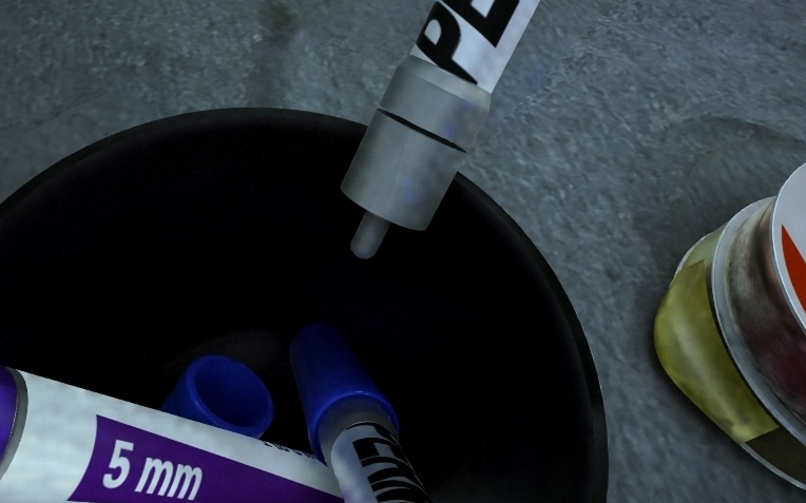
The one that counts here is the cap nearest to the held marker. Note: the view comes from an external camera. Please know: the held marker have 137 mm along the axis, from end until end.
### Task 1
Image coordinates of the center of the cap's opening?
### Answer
[232, 391]
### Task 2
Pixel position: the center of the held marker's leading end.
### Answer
[358, 257]
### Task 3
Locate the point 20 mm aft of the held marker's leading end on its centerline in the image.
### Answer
[425, 123]
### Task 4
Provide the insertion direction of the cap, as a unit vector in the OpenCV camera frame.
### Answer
[-0.57, 0.71, 0.40]
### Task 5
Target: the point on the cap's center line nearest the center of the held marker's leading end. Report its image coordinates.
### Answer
[356, 238]
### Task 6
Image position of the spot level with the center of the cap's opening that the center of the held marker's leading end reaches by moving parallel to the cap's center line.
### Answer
[228, 414]
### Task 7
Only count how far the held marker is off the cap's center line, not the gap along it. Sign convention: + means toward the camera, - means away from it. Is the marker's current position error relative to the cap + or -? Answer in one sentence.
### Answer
The error is +.
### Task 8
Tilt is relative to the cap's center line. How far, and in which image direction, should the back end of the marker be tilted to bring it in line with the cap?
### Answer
12° to the right
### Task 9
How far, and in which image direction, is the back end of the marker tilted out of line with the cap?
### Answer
12° to the left
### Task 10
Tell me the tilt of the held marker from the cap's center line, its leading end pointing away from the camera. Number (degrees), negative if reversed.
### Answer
-5
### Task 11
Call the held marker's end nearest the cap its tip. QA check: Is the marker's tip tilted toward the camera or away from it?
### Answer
The tip is tilted 5° toward the camera.
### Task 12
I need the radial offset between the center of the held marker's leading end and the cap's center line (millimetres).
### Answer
5.4 mm
